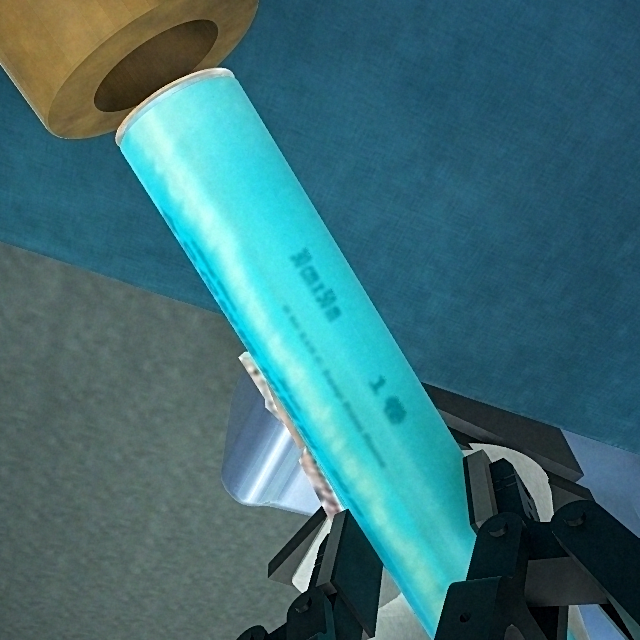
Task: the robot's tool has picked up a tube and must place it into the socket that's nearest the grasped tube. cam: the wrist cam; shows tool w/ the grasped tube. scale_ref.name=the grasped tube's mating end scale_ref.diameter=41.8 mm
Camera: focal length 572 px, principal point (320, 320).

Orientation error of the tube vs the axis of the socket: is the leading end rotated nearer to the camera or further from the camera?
Further

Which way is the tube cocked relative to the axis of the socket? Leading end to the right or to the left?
Right

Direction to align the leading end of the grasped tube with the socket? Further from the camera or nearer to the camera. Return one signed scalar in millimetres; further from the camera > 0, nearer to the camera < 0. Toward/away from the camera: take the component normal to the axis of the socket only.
1.8

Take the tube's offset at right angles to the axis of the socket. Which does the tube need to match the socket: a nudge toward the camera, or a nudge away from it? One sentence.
It needs a nudge away from the camera.
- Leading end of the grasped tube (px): (173, 106)
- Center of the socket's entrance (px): (157, 68)
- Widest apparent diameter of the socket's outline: 146 px
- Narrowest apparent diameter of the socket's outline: 51 px
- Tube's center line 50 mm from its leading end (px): (260, 245)
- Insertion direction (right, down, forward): [-0.55, -0.82, -0.16]
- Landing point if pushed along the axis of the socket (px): (150, 71)
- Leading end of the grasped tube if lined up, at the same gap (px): (181, 103)
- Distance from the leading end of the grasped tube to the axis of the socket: 3.0 mm
